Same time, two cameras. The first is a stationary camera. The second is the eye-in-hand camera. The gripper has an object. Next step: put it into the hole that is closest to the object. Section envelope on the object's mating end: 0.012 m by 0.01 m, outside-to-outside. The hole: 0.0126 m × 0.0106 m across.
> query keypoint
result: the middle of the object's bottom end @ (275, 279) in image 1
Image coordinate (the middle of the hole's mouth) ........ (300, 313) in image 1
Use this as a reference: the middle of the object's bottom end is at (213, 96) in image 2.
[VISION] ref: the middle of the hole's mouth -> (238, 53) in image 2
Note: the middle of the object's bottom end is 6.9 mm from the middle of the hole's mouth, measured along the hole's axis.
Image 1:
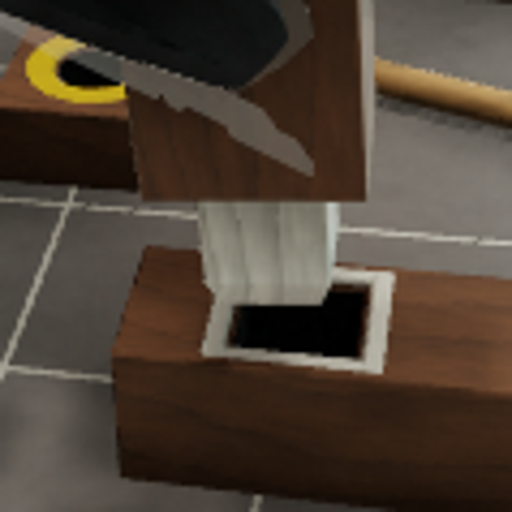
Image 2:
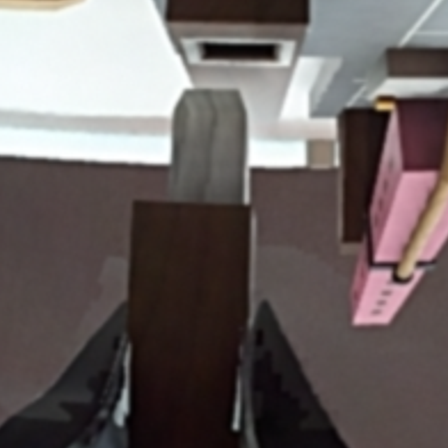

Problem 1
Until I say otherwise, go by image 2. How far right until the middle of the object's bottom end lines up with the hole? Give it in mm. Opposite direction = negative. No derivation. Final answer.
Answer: 3.4
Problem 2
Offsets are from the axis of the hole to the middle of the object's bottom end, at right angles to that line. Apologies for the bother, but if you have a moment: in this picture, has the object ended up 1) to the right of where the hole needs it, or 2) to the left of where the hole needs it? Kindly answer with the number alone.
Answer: 2
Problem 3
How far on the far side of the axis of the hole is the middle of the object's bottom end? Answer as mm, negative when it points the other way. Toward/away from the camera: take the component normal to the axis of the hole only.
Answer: -2.1
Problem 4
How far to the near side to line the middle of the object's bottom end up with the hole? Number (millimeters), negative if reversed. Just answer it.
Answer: -2.1
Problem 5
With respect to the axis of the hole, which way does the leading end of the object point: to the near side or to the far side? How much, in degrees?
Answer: Far side, 4 deg
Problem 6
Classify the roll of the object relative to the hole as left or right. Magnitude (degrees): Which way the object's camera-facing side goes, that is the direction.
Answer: Left, 2 deg
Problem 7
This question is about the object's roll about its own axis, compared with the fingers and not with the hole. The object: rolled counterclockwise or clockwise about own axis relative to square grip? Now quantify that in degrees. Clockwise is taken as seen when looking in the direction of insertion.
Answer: 0 deg
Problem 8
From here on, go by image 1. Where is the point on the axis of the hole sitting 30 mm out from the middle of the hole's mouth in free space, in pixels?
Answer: (306, 61)
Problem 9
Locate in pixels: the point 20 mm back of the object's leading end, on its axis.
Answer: (259, 108)
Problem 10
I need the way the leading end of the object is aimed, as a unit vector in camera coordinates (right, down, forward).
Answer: [0.12, 0.79, 0.61]
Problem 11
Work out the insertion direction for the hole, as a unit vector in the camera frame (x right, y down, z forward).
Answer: [0.04, 0.79, 0.62]
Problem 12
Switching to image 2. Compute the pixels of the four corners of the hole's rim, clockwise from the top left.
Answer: (196, 42), (279, 44), (276, 62), (202, 61)
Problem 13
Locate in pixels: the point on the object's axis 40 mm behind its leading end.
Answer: (204, 382)
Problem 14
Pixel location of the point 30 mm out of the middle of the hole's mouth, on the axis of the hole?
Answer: (234, 260)
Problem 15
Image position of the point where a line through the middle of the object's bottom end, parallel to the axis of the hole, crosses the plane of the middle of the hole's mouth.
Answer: (215, 49)
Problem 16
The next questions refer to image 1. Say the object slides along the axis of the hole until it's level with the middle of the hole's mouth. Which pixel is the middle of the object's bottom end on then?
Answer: (274, 332)
